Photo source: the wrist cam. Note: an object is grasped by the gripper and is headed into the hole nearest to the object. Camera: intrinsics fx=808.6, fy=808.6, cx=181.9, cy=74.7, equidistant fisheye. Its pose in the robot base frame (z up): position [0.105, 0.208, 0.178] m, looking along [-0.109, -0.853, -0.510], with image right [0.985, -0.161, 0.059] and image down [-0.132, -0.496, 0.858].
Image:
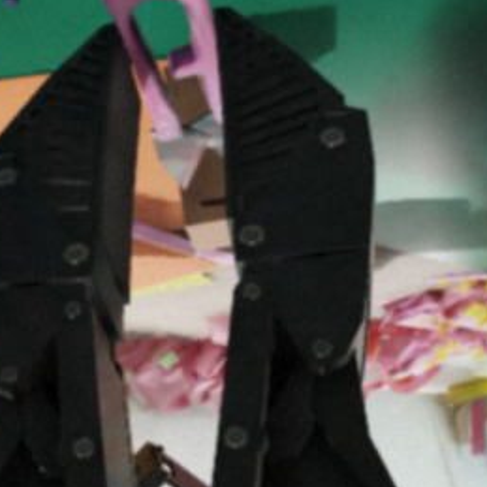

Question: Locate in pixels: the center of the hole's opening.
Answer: (237, 199)
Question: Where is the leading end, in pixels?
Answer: (211, 178)
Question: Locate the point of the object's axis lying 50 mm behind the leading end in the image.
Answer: (187, 112)
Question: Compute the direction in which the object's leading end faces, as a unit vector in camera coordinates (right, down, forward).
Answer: [0.17, 0.50, 0.85]
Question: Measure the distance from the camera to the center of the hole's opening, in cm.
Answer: 30.3 cm
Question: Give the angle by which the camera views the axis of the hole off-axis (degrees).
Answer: 22°
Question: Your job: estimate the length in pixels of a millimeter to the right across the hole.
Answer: 2.7
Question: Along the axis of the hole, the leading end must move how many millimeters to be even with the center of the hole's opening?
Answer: 26 mm
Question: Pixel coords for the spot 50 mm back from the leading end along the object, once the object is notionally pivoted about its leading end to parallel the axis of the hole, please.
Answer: (188, 112)
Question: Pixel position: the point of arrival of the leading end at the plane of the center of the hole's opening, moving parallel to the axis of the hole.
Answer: (220, 205)
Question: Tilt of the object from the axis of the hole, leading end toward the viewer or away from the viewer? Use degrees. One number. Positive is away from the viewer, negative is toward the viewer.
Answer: 0
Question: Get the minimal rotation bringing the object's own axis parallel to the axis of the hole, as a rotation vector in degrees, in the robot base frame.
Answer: [0, 0, 0]
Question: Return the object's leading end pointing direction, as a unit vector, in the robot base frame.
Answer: [0.01, -1.00, 0.00]
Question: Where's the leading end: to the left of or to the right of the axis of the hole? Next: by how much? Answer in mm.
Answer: left, 7 mm
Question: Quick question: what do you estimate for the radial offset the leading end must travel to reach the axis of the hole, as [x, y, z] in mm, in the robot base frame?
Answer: [6.6, 0.0, -1.5]
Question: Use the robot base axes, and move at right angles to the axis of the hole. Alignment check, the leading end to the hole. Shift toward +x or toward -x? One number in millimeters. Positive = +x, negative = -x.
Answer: 7
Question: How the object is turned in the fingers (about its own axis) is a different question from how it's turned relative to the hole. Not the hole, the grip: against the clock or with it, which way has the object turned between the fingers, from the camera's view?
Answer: against
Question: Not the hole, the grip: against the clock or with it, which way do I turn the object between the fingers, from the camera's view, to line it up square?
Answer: with
